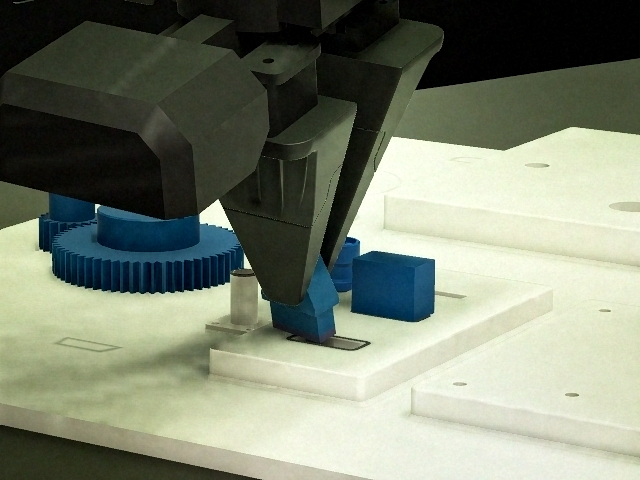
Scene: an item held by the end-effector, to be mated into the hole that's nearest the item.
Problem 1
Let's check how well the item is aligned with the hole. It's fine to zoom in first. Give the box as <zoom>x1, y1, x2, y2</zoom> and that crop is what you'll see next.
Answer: <zoom>200, 260, 380, 440</zoom>
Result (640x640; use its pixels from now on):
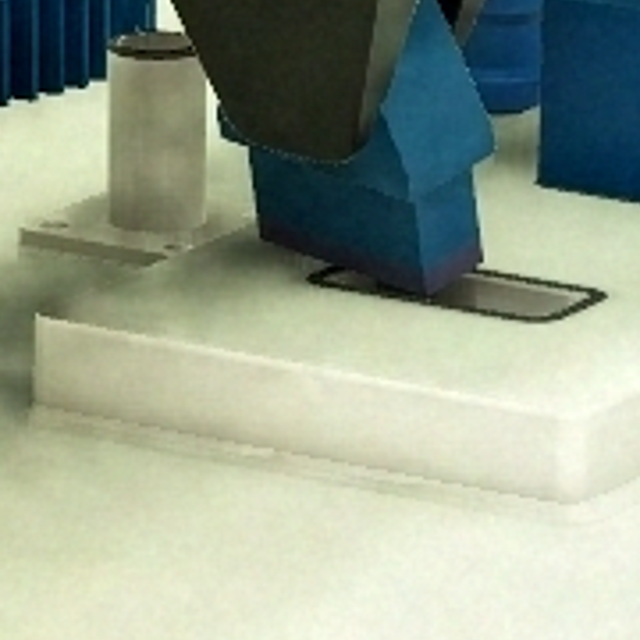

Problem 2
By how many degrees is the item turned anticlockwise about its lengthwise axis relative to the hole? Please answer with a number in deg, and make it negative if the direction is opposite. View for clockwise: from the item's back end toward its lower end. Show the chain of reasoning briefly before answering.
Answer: Across its lower end, its midline runs from [342, 268] to [400, 233]
Matched to the hole, that would run from [349, 270] to [393, 231]
So it's rolled about 12° clockwise
Final answer: -12

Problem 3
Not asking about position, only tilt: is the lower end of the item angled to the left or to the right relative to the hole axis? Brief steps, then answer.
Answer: Lower end at [371, 250]
10 mm back along its center line: [356, 139]
If it were straight, that would be at [372, 129]
The difference has a component of 15.5 px to the left
At about 12.61 px/mm, that's 15.5 / 12.61 = 1.2 mm
Its back end leans asin(1.2 / 10) = 7° that way, so its lower end points to the right
Final answer: right

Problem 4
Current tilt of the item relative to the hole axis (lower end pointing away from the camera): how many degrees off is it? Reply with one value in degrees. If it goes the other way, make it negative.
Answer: 13

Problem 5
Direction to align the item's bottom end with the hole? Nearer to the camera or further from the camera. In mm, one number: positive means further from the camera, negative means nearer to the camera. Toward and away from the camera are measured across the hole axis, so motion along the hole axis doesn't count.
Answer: -4.7

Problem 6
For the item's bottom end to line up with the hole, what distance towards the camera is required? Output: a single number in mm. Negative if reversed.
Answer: 4.7
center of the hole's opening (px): [456, 287]
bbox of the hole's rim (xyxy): [326, 258, 587, 316]
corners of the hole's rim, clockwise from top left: [326, 279], [376, 258], [587, 294], [538, 316]
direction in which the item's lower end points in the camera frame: [0.11, 0.89, 0.44]
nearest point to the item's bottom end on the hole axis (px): [456, 267]
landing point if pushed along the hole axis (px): [371, 270]
